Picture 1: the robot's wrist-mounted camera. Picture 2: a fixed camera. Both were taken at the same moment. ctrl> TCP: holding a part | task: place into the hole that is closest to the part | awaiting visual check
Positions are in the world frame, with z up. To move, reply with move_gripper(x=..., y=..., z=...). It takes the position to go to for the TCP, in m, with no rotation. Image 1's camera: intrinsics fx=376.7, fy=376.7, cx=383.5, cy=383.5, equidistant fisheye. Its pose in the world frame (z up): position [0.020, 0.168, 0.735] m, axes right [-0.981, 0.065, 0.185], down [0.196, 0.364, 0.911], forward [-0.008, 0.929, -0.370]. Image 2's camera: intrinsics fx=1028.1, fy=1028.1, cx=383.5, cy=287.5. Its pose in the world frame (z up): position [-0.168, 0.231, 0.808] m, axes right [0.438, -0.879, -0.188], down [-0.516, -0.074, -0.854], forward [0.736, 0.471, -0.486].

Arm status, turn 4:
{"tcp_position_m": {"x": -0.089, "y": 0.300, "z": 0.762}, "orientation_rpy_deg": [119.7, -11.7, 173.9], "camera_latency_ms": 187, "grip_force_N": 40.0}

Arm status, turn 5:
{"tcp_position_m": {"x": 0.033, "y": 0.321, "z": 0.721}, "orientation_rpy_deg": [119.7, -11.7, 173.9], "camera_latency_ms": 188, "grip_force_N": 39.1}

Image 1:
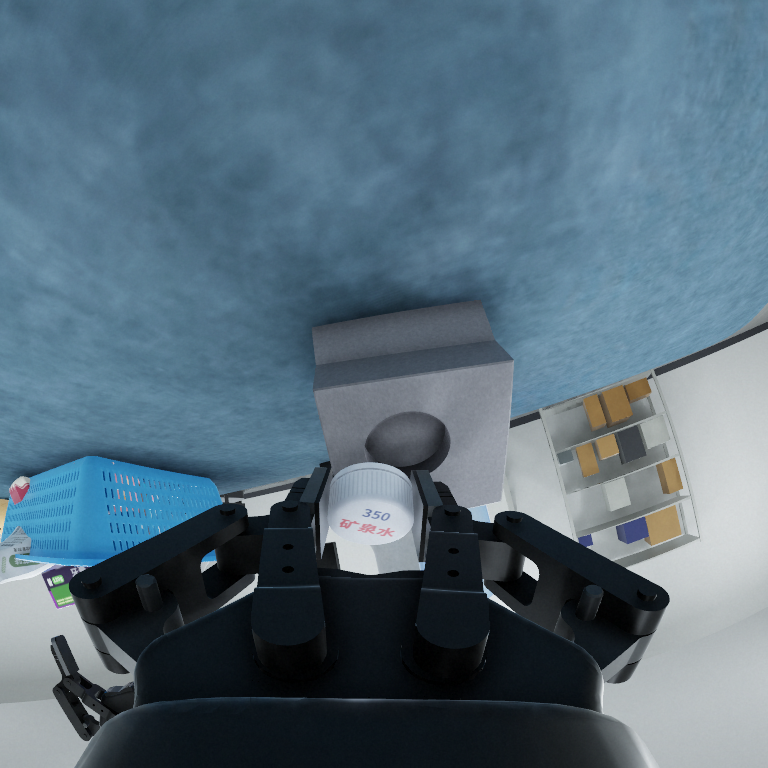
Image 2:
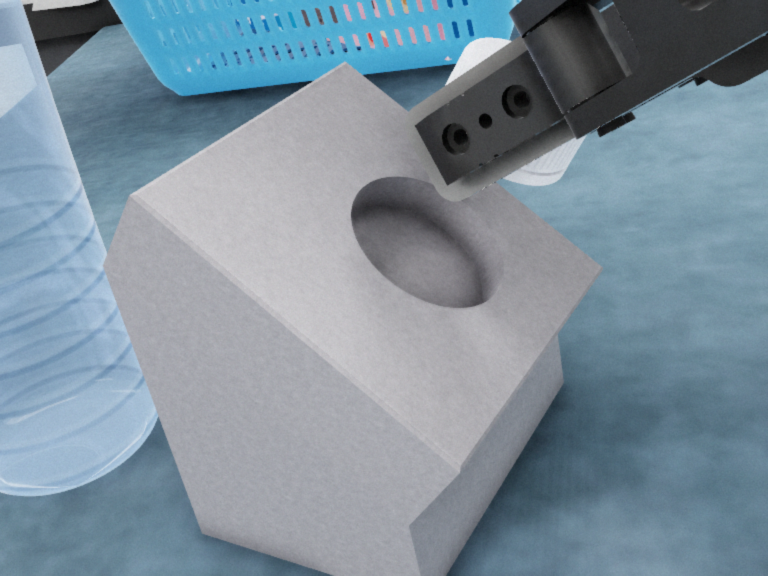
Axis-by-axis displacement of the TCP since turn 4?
{"x": 0.122, "y": 0.021, "z": -0.041}

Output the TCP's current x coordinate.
0.033

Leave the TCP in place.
move_gripper(x=0.033, y=0.321, z=0.721)

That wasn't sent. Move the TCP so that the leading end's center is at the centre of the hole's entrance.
move_gripper(x=0.015, y=0.333, z=0.705)
